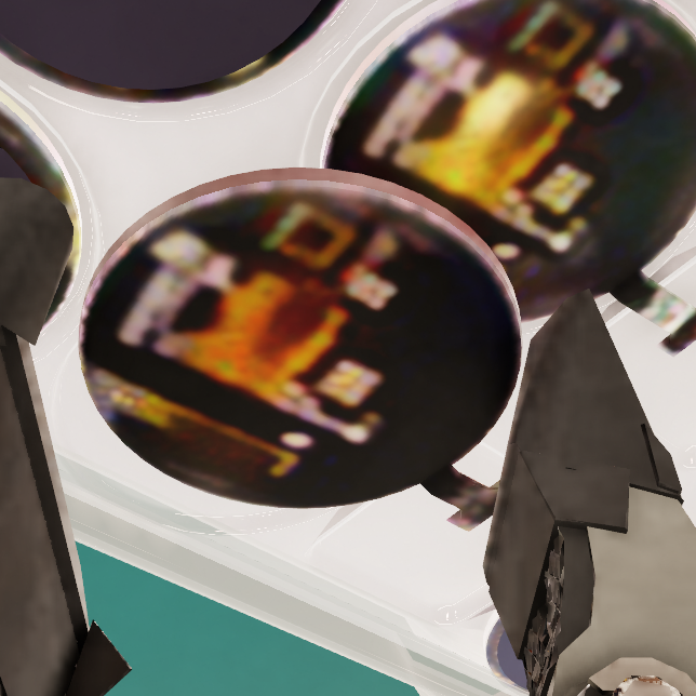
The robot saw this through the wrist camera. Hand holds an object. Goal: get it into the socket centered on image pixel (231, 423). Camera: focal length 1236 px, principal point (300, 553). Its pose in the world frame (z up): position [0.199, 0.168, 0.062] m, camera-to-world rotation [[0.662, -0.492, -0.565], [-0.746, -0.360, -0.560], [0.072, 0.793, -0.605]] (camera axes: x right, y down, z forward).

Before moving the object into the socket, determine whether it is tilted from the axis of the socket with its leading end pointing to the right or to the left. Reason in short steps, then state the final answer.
Leading end at (300, 349)
10 mm back along its center line: (299, 419)
If it were straight, that would be at (307, 418)
The difference has a component of 8.0 px to the left
At about 9.98 px/mm, that's 8.0 / 9.98 = 0.8 mm
Its rear end leans asin(0.8 / 10) = 5° that way, so its leading end points to the right
Final answer: Right
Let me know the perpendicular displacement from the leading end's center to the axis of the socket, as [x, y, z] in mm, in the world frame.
[-30.8, -16.8, 0.0]
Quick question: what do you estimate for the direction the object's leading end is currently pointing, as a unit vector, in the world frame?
[0.05, -0.06, -1.00]
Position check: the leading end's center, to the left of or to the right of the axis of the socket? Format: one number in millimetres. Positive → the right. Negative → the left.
8.8
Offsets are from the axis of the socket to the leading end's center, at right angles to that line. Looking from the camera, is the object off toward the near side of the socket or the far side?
Near side
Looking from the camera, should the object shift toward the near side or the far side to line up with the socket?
Far side
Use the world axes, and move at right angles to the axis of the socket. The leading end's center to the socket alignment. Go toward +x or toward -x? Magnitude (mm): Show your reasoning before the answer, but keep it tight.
Move to the right ≈ -8.8 mm, along [0.68, -0.73, 0.00]
Move away from the viewer ≈ 34.0 mm, along [-0.73, -0.68, 0.00]
x: -8.8 × 0.68 + 34.0 × -0.73 = -30.8 mm
Final answer: 30.8 mm -x
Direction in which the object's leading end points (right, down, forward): [0.01, -0.80, 0.61]
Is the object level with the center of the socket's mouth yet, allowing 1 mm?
No
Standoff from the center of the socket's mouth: 22.4 mm
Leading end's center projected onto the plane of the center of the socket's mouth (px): (286, 216)
